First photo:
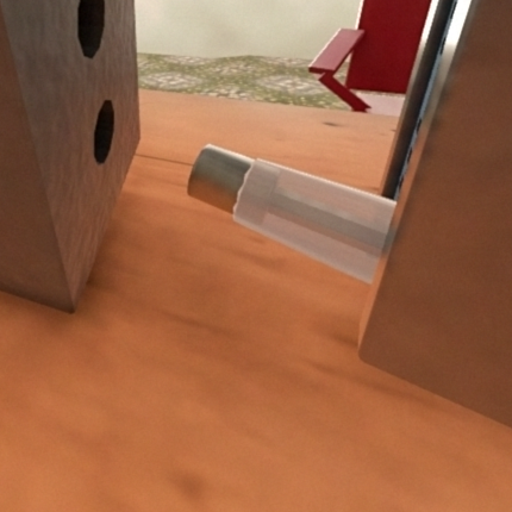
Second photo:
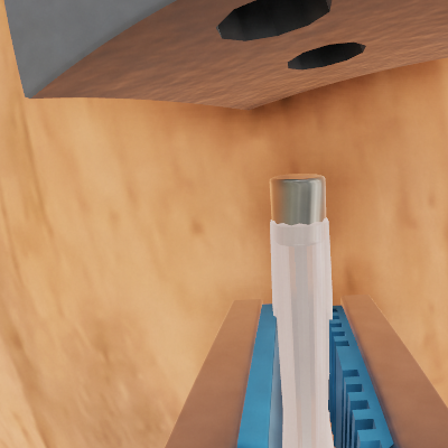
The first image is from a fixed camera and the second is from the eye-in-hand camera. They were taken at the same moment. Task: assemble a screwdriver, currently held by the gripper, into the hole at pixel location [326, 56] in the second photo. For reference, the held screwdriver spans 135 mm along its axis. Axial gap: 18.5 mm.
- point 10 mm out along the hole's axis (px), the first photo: x=156, y=139
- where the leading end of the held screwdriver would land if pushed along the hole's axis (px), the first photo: x=86, y=151
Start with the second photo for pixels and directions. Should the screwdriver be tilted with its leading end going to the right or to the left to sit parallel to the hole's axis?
left
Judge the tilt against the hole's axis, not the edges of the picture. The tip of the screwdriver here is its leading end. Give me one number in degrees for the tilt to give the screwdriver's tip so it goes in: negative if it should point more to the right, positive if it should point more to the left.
+13.2°
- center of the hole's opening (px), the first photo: x=104, y=132
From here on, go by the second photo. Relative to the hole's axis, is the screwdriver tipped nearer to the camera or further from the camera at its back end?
further
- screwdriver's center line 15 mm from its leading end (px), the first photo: x=302, y=211
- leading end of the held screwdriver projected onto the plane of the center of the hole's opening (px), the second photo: x=265, y=71
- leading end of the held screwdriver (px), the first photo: x=197, y=170
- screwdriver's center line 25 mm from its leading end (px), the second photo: x=302, y=315
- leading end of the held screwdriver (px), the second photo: x=297, y=176
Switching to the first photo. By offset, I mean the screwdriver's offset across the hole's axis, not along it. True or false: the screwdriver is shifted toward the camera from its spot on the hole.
True
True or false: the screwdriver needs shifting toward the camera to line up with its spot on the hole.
False
